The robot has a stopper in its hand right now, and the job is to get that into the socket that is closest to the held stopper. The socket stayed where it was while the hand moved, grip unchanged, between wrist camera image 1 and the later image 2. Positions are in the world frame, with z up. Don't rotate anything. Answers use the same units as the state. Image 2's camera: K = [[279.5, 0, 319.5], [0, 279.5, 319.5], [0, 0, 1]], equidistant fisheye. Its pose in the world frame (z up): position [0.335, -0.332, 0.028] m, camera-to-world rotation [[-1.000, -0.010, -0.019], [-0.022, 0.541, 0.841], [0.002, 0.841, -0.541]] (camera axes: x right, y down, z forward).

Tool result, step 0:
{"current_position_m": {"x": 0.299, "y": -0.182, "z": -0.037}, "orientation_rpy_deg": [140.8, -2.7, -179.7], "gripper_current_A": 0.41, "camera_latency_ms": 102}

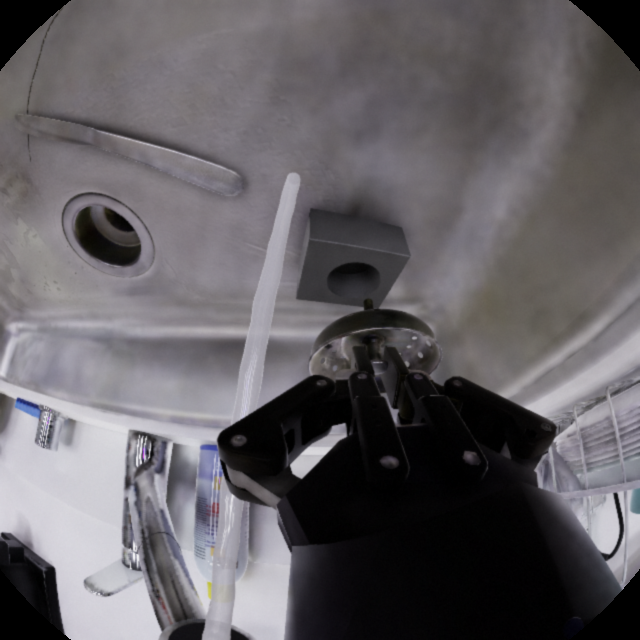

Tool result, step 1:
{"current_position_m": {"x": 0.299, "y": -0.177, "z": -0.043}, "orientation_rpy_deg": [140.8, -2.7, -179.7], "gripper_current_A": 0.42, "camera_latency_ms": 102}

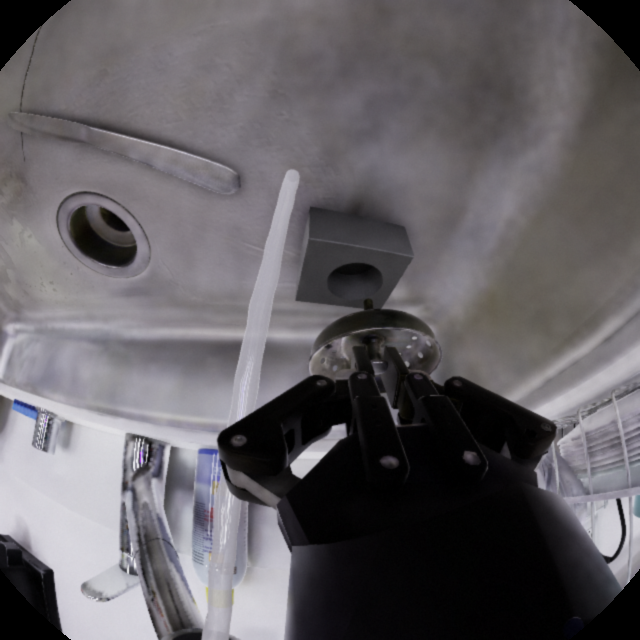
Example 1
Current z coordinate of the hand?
-0.043 m
